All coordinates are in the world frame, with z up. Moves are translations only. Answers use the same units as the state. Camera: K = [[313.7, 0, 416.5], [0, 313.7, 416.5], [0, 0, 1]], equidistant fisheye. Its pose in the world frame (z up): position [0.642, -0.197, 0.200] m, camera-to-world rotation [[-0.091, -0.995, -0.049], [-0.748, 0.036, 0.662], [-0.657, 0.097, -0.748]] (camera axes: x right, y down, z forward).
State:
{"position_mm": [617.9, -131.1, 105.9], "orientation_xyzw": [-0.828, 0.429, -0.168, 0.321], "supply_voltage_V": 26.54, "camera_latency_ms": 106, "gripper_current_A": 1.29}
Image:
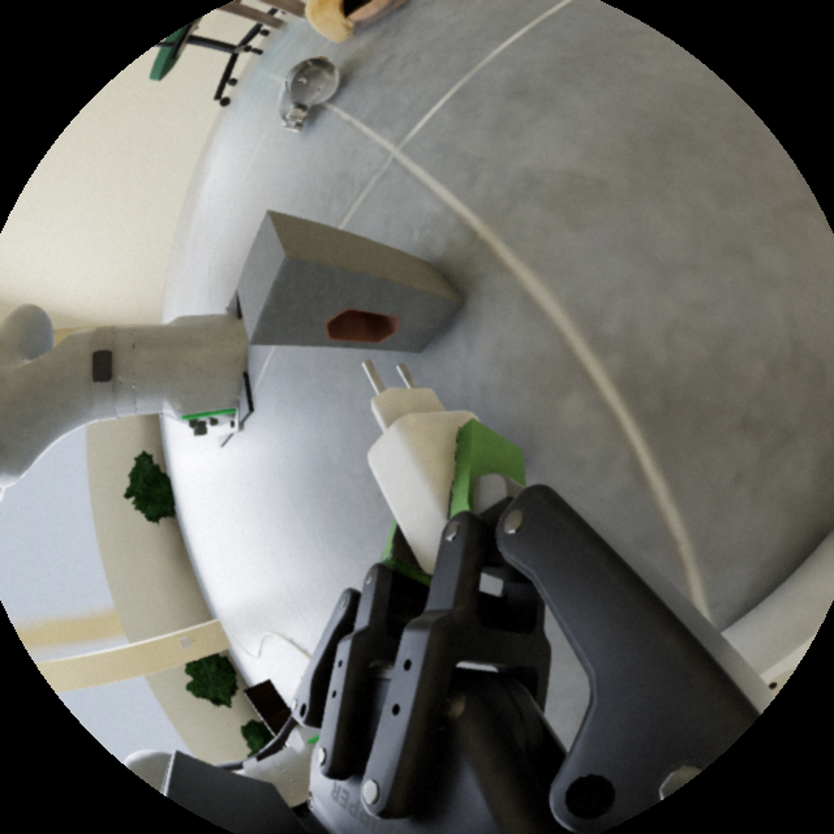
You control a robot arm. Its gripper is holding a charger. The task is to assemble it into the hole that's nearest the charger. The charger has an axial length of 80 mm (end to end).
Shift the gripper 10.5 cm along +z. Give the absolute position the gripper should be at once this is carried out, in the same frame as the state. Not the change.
[617.9, -131.1, 210.9]
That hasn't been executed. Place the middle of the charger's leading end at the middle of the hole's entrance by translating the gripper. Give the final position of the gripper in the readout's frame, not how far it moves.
[632.3, -132.4, 116.3]
